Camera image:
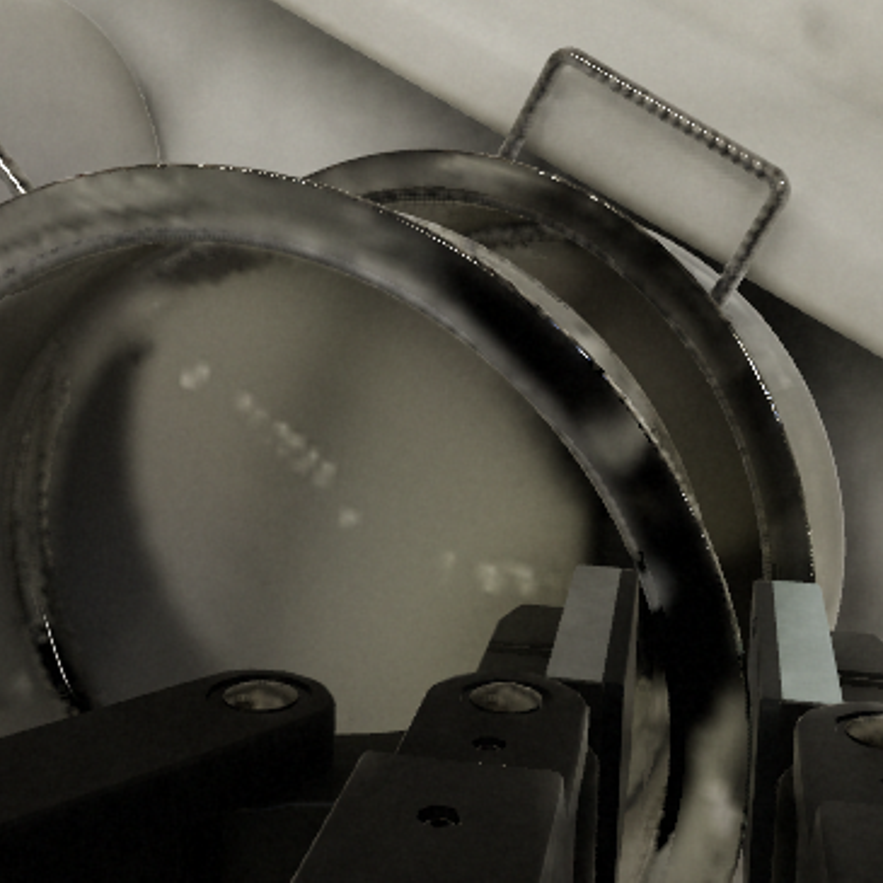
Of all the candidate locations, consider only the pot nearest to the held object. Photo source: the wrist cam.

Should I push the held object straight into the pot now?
No. Tilt the held object's back end 14 degrees toward the top of the picture and 8 degrees to the far side, pivoting on its leading end. Move the held object 1.2 mm toward the bottom of the picture. Then slide it straight in.
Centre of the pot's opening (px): (411, 556)
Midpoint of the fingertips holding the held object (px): (690, 666)
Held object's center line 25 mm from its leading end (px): (244, 660)
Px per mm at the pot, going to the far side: 6.6
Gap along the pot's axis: 15.6 mm
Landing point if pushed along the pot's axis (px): (410, 547)
